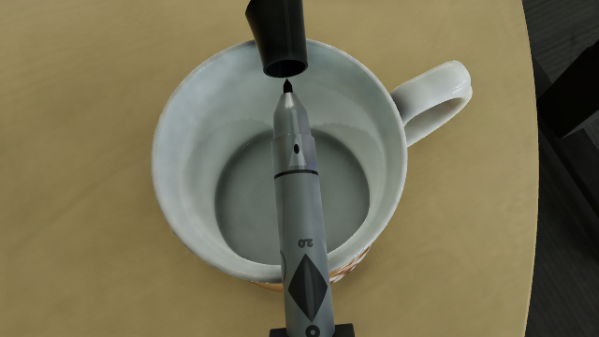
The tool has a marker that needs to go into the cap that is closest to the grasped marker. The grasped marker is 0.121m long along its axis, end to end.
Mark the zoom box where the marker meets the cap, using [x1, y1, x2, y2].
[240, 40, 340, 140]
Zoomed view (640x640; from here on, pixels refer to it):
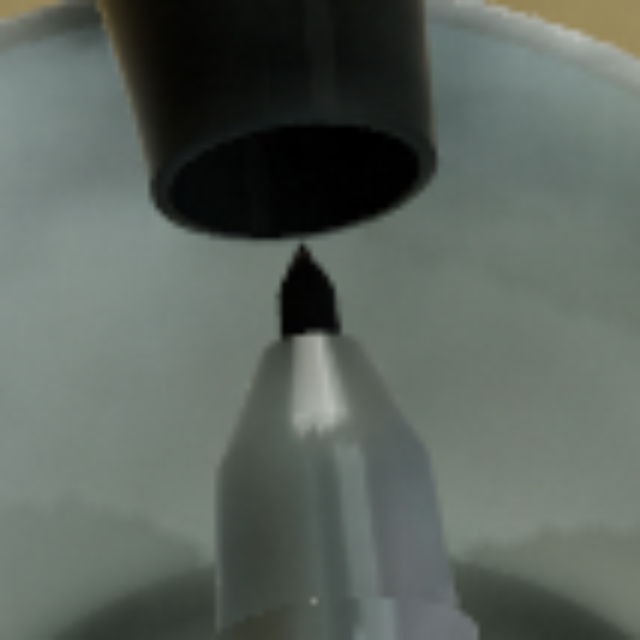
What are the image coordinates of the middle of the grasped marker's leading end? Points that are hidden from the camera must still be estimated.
[301, 241]
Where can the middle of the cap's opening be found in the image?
[295, 180]
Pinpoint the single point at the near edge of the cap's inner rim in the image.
[288, 122]
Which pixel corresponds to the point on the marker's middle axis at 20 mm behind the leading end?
[333, 576]
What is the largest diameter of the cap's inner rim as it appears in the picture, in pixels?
251 px
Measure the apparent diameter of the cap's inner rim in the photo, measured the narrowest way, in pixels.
108 px
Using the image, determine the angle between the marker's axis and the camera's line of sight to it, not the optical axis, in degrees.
64°
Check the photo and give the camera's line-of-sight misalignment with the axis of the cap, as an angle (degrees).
64°
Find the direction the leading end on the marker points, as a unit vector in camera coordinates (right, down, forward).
[-0.09, -0.95, 0.28]
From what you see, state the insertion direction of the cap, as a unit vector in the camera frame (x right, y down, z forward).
[-0.11, -0.96, 0.26]
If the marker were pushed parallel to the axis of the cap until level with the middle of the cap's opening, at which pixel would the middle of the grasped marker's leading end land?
[296, 193]
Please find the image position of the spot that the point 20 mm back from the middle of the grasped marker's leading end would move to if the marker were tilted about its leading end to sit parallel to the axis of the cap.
[339, 578]
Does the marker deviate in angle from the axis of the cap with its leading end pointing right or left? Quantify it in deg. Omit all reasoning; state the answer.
right, 1°
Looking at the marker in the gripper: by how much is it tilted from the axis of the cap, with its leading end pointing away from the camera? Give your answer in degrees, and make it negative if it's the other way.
1
